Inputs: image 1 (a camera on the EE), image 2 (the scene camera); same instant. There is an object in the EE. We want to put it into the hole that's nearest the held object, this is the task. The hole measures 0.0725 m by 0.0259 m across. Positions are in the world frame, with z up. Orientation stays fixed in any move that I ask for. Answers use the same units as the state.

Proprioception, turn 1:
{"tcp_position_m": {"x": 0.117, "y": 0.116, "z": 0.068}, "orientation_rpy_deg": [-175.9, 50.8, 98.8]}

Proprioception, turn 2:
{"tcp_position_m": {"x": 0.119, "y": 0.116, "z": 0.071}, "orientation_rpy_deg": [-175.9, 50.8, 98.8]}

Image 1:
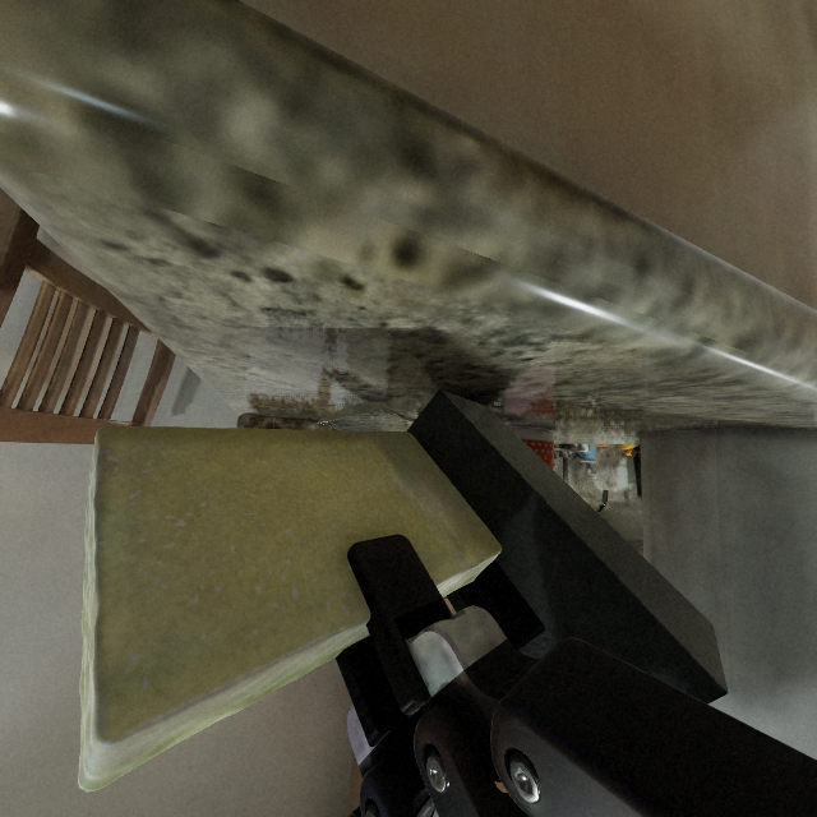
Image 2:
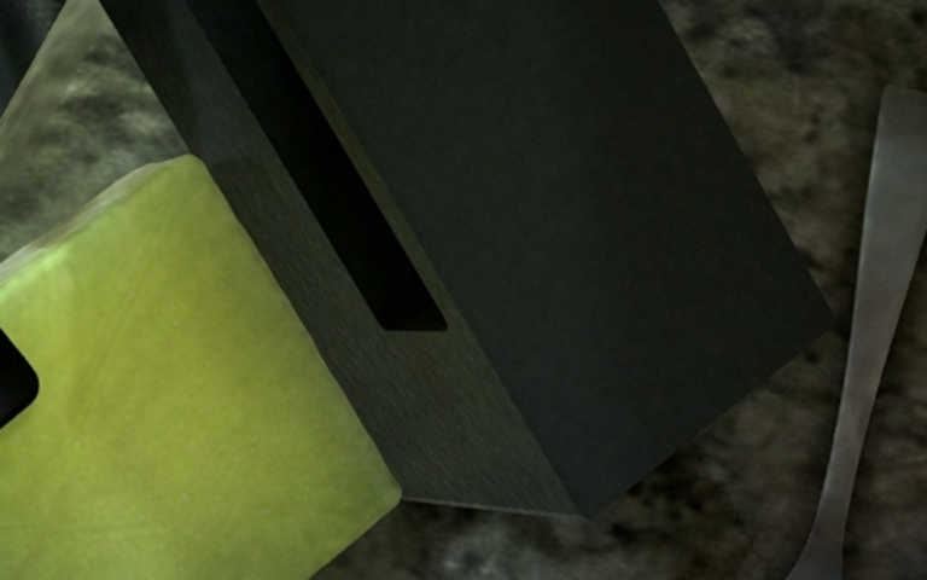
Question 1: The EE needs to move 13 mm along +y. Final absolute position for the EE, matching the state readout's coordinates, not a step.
{"x": 0.119, "y": 0.129, "z": 0.071}
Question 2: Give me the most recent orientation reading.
[-175.9, 50.8, 98.8]
